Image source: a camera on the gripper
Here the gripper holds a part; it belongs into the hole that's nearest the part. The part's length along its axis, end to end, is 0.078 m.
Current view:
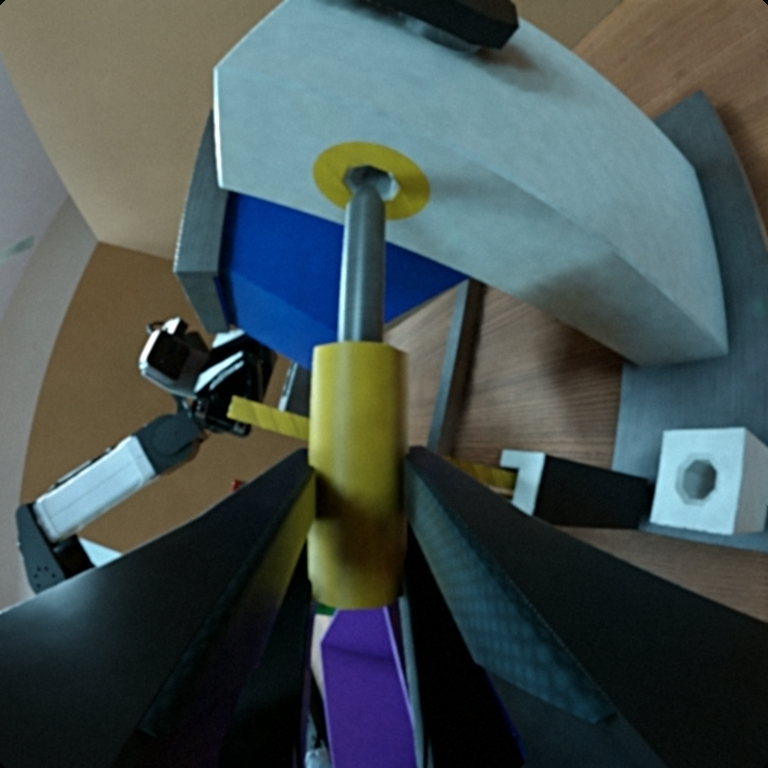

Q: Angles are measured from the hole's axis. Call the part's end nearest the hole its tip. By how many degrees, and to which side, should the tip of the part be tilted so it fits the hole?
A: 12° to the right
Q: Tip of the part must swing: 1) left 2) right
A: 2
